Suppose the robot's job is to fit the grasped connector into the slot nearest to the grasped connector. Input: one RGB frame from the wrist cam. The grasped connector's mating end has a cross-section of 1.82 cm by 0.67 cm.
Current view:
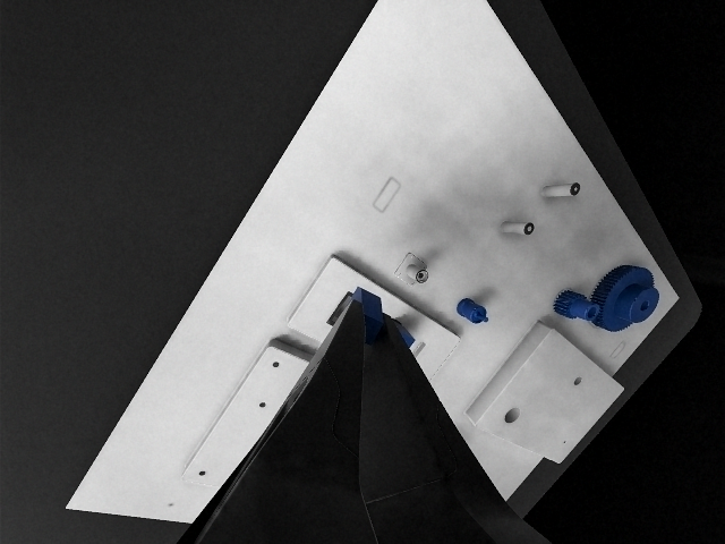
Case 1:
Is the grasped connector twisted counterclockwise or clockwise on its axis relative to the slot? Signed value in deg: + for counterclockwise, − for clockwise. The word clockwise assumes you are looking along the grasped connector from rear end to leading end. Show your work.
Across its leading end, its midline runs from (345, 322) to (363, 288)
Matched to the slot, that would run from (343, 321) to (365, 289)
So it's rolled about 5° counterclockwise
=> +5
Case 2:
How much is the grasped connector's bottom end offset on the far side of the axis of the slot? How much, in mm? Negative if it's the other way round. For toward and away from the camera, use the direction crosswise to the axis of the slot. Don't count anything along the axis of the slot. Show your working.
Leading end at (354, 305), slot at (344, 311)
Gap along the axis ≈ 30.5 mm
Pushed straight in, it lands at (344, 285)
Its miss has a component of 23.7 px closer to the camera
Scale that way ≈ 1.5 px/mm
Offset = 23.7 / 1.5 = 15.8 mm
=> -15.8
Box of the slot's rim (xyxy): [331, 295, 358, 326]
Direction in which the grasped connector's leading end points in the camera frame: [-0.21, -0.19, 0.96]
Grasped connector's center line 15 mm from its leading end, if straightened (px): (362, 320)
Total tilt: 4°
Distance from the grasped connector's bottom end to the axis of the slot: 16.9 mm
